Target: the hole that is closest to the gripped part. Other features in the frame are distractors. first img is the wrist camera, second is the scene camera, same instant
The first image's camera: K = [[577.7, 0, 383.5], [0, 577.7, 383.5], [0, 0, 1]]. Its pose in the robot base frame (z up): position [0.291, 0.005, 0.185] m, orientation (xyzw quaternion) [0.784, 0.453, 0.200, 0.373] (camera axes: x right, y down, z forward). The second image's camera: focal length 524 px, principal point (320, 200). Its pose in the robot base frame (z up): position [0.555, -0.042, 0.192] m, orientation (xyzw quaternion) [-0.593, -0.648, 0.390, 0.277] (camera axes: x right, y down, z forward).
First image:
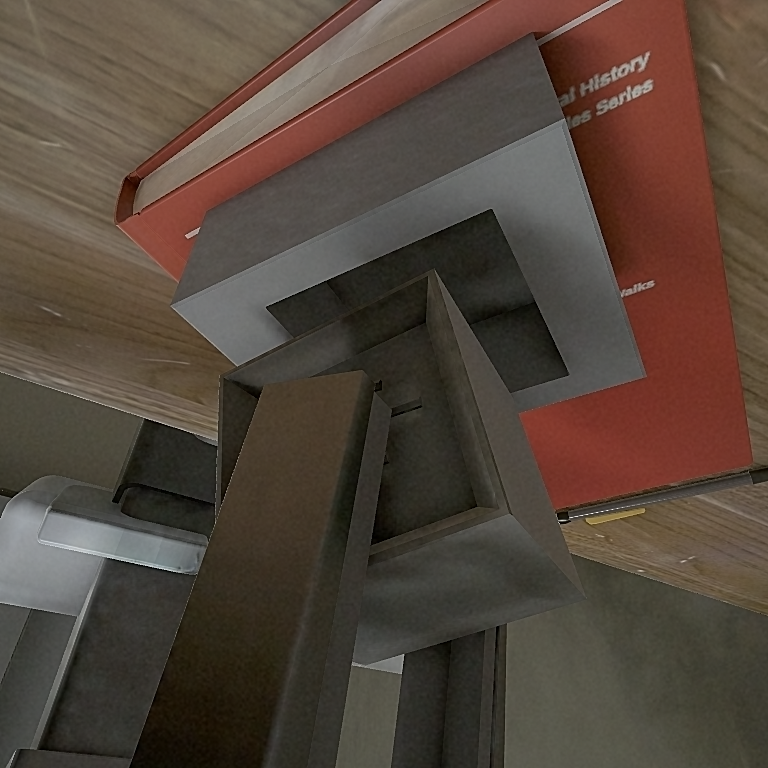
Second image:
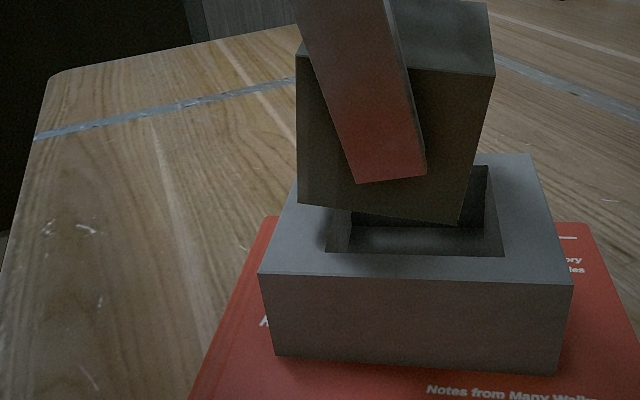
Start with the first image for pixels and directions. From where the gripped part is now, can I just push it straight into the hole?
Not yet. Swing the gripped part's back end 10° left, pivoting on its leading end. Shift the gripped part 12 mm right. Then slide it straight in.
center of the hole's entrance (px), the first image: (425, 343)
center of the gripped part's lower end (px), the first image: (378, 387)
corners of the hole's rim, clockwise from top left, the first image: (264, 307), (491, 208), (570, 375), (382, 431)
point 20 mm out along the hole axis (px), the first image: (427, 403)
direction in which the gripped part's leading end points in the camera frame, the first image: [-0.15, -0.77, 0.62]
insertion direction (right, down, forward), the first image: [0.02, -0.77, 0.64]
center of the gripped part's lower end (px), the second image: (383, 167)
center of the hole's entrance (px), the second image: (413, 204)
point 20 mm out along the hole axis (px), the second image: (413, 158)
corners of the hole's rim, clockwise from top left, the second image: (346, 165), (488, 165), (505, 257), (324, 252)
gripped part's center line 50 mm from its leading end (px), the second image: (399, 38)
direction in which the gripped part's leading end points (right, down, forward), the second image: [-0.02, 0.76, 0.65]
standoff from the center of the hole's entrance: 14 mm
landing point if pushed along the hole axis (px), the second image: (384, 198)
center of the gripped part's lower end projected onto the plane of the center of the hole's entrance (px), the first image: (380, 346)
